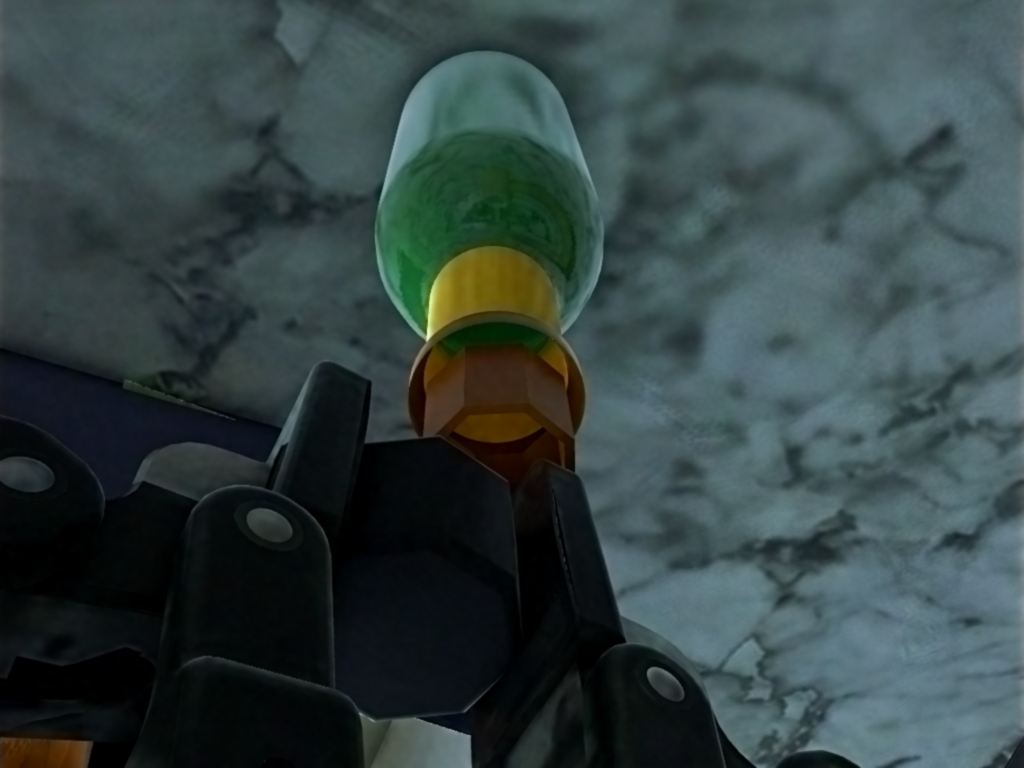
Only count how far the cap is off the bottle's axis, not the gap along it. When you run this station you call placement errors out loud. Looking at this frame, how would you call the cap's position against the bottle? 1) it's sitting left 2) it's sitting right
1
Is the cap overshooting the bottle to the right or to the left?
left
